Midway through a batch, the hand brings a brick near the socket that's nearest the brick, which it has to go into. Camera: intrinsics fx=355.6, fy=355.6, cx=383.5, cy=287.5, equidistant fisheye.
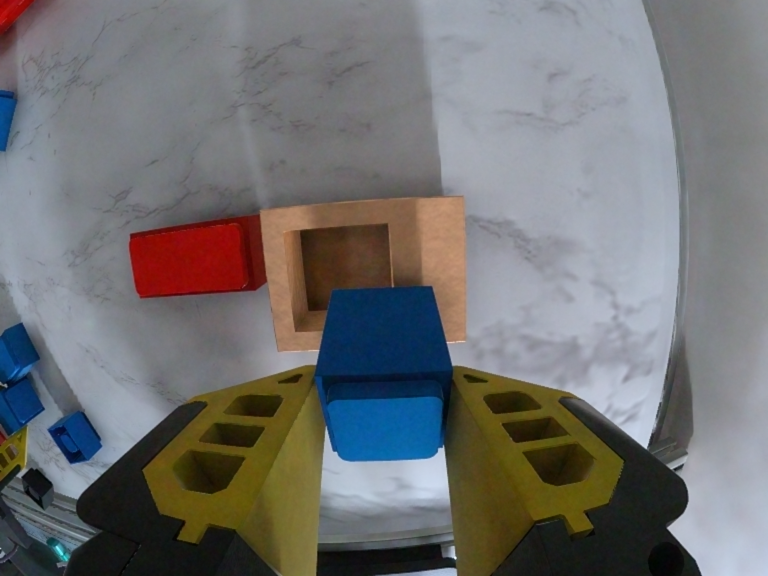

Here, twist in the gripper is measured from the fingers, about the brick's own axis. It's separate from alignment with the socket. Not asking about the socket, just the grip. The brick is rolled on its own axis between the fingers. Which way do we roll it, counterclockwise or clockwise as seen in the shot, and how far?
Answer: Clockwise, 1.6°
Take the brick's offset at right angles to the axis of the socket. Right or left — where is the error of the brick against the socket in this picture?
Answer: Right
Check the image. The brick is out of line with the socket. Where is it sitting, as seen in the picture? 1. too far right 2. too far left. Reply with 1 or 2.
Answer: 1
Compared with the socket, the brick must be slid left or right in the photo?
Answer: Left
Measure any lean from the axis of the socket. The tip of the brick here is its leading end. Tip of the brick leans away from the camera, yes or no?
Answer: No
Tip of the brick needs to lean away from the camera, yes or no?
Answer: Yes
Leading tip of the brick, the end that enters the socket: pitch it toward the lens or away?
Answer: Away
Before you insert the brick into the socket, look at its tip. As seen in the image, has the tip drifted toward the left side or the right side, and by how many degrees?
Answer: The left side, 3.0 degrees
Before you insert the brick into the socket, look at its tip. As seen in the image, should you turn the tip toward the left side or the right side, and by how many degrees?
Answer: The right side, 3.0 degrees
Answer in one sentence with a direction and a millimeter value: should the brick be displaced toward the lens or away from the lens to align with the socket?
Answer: It should be displaced 12 mm toward the lens.
